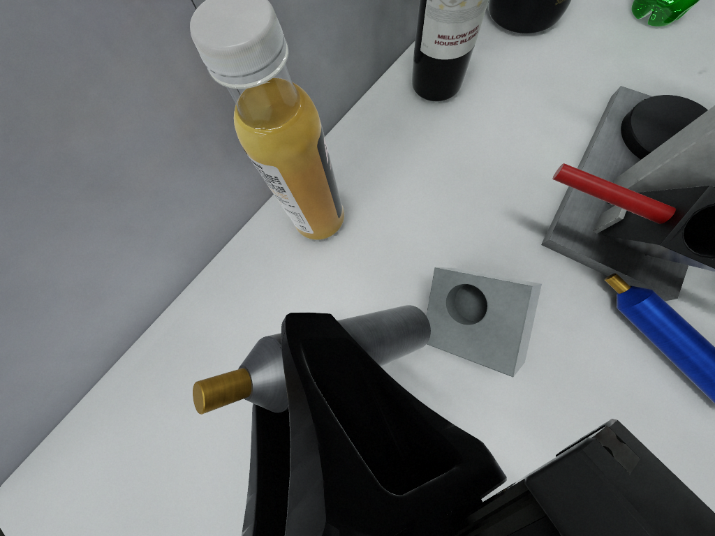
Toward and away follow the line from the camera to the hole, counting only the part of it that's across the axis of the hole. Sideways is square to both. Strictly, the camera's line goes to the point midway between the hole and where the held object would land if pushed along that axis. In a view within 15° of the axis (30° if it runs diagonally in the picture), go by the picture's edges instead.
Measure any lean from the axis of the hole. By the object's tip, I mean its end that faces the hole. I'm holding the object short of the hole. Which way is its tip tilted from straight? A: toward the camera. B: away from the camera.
A
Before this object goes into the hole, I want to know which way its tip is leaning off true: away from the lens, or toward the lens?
Toward the lens
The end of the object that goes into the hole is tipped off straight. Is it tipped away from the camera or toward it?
toward
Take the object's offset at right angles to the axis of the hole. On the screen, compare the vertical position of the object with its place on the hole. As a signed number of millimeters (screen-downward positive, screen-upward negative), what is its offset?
+4.6 mm
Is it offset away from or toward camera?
Away
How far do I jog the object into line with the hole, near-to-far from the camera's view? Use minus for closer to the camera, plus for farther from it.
-21.6 mm
